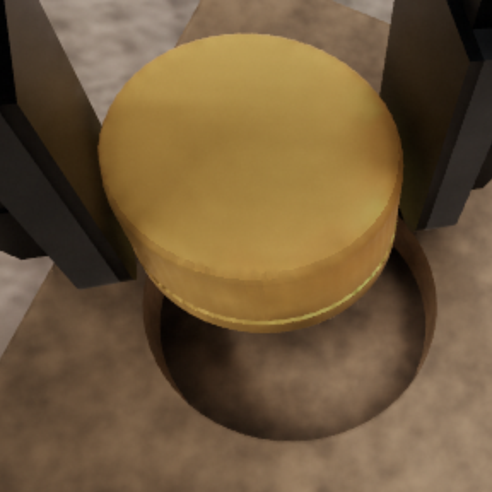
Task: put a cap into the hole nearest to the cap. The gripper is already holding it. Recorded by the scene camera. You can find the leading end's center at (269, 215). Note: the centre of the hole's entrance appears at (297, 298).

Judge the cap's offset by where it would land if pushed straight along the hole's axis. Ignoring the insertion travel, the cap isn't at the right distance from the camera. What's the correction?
Bring it closer to the camera.
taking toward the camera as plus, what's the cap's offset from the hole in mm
-12.9 mm
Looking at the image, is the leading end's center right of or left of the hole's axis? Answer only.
Left
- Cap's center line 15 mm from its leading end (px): (259, 157)
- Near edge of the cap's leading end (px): (281, 332)
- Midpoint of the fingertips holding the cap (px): (265, 178)
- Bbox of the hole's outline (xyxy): [144, 172, 436, 441]
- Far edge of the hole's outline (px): (281, 171)
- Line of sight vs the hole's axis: 20 deg
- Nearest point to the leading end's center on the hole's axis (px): (296, 290)
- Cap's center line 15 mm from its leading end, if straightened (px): (261, 164)
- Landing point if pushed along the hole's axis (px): (270, 226)
